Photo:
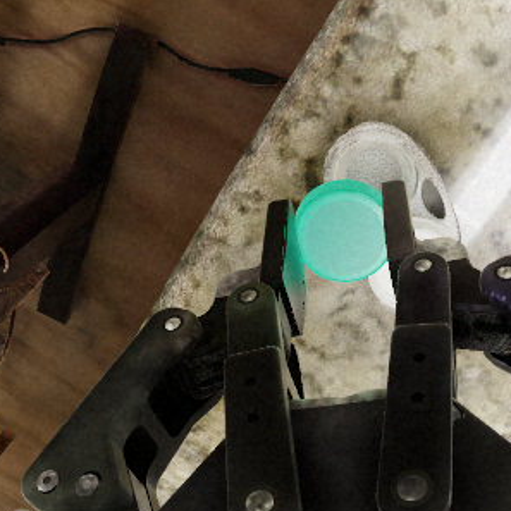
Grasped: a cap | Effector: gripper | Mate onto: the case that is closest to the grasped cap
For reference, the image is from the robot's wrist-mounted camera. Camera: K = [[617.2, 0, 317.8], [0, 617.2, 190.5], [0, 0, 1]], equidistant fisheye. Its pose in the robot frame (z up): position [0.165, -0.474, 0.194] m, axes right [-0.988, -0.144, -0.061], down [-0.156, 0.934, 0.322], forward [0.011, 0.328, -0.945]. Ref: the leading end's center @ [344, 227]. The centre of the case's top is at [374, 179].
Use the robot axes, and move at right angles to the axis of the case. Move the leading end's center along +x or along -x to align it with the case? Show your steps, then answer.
Move right ≈ 9.3 mm, along [-0.99, -0.17, 0.00]
Move farther from the camera ≈ -13.9 mm, along [-0.17, 0.99, 0.00]
x: 9.3 × -0.99 + -13.9 × -0.17 = -6.8 mm
Final answer: -x
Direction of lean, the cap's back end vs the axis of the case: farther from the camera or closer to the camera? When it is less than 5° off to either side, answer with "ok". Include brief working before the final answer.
Leading end at [344, 227]
10 mm back along its center line: [344, 240]
If it were straight, that would be at [344, 240]
The difference has a component of 0.2 px farther from the camera
At about 3.14 px/mm, that's 0.2 / 3.14 = 0.1 mm
Its back end leans asin(0.1 / 10) = 1° that way, so its leading end points closer to the camera
Final answer: ok
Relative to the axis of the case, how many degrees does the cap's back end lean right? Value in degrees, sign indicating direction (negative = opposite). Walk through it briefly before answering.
Leading end at [344, 227]
10 mm back along its center line: [344, 240]
If it were straight, that would be at [344, 240]
The difference has a component of 0.1 px left
At about 3.42 px/mm, that's 0.1 / 3.42 = 0.0 mm
Its back end leans asin(0.0 / 10) = 0° that way
Final answer: 0
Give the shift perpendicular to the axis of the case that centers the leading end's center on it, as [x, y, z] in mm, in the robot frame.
[-6.7, -15.3, 0.0]
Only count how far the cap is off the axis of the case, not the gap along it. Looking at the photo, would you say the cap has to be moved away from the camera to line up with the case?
No
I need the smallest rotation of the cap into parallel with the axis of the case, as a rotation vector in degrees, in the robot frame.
[0, 0, 0]
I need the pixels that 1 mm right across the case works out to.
3.3
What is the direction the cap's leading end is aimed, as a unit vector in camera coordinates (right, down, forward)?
[0.06, -0.33, 0.94]
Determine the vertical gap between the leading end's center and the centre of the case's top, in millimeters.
4.6 mm
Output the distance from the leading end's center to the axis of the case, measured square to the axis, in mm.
16.7 mm
